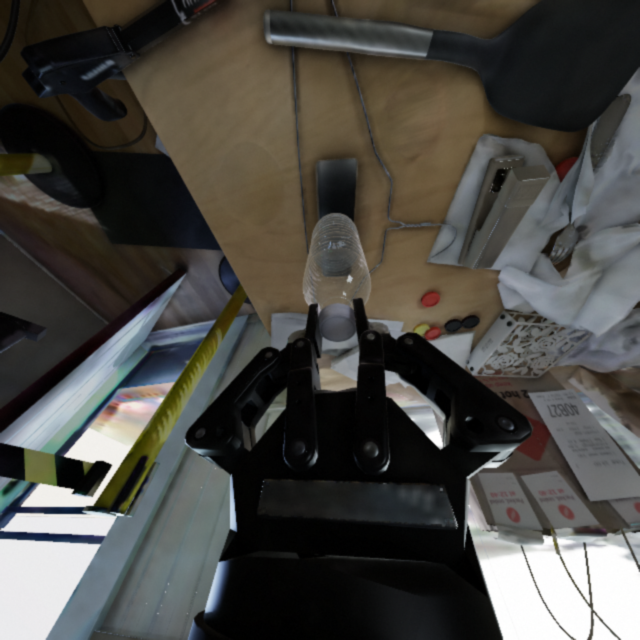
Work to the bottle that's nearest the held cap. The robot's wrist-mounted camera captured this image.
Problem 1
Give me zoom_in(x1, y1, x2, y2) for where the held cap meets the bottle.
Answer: zoom_in(290, 270, 390, 370)
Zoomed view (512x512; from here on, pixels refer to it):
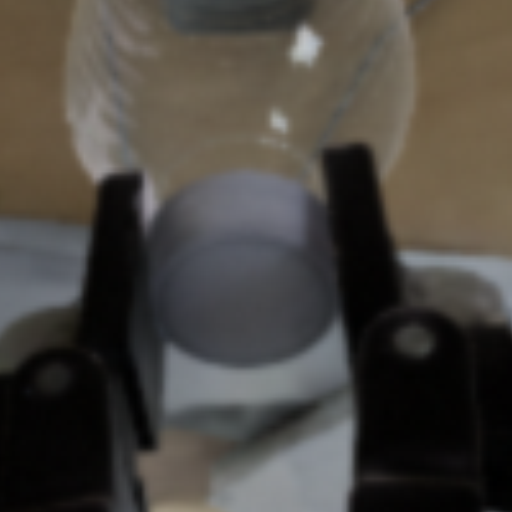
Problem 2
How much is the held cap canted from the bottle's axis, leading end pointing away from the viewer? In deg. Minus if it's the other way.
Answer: -1
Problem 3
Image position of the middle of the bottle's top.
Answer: (240, 214)
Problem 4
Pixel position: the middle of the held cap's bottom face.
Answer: (242, 248)
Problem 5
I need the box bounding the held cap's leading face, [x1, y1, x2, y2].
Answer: [144, 169, 340, 318]
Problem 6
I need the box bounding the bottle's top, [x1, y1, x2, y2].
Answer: [152, 140, 331, 282]
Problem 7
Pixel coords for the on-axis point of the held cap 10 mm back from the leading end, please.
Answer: (243, 295)
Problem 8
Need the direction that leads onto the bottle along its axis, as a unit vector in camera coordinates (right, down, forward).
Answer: [0.05, -0.64, 0.77]
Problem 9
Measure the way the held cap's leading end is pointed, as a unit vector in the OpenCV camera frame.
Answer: [0.05, -0.65, 0.76]
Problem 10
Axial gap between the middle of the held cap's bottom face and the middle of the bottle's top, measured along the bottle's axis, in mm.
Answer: 10.1 mm
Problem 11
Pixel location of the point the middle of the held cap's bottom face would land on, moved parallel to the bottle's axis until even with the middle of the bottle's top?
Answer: (240, 206)
